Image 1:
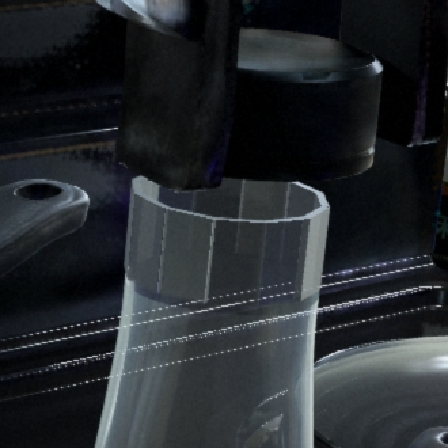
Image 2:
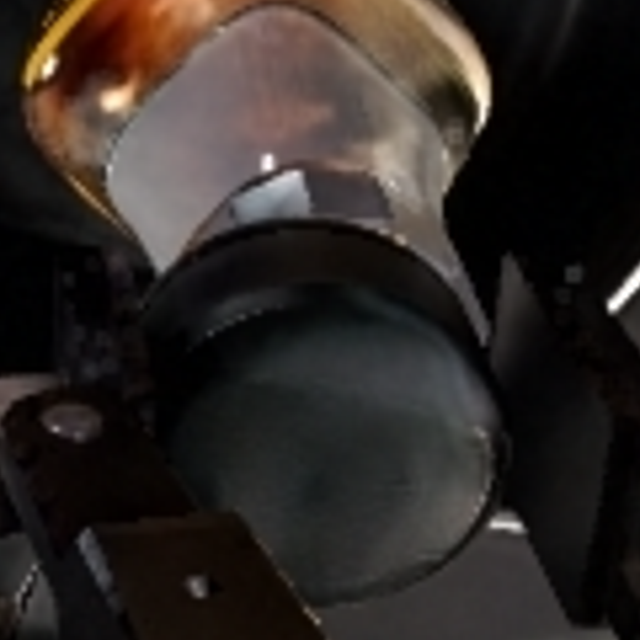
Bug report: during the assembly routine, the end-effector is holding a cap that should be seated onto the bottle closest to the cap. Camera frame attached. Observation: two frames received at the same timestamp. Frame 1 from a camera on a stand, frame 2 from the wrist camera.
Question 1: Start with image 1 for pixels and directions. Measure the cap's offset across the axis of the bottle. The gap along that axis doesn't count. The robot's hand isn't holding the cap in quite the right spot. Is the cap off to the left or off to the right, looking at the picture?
It's off to the right.
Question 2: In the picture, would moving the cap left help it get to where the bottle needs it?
Yes
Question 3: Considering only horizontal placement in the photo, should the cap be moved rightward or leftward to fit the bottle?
It should be moved leftward.
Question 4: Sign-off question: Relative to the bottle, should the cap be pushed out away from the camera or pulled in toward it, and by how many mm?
In toward the camera, 3 mm
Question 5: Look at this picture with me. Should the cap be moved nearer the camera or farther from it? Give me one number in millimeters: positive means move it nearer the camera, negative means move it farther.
+3 mm
